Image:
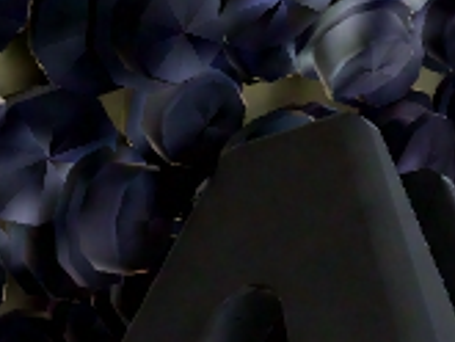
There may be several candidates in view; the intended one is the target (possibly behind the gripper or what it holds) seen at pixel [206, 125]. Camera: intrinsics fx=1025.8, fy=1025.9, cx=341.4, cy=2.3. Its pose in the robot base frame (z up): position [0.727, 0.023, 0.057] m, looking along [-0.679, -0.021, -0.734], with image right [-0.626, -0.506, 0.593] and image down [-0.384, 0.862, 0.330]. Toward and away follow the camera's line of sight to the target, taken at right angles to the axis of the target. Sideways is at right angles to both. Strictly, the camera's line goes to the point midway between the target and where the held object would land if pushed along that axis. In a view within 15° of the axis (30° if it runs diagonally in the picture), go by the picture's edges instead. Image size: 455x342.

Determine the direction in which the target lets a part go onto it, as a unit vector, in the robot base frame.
[0.00, 0.00, -1.00]
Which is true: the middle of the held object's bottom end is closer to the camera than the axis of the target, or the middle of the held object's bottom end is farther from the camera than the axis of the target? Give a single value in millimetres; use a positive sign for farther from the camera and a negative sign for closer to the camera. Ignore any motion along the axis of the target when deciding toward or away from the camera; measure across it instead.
3.6
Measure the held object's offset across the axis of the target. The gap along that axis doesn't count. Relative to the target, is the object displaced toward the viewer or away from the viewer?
Away from the viewer
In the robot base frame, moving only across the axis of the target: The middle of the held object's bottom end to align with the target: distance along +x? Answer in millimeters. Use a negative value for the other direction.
3.6
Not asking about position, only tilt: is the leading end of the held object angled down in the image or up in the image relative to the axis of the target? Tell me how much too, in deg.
2° up
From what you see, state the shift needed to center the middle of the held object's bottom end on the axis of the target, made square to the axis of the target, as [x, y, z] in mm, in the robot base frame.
[3.6, -0.4, 0.0]
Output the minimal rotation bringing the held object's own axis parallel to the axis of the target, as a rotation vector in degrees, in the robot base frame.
[2, 0, 0]
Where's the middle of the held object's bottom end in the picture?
(268, 172)
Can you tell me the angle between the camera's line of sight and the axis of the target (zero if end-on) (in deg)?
40
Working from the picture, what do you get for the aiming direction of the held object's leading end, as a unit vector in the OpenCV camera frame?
[-0.58, -0.37, 0.73]
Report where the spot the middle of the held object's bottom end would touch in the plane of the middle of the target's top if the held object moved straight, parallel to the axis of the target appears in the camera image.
(230, 140)
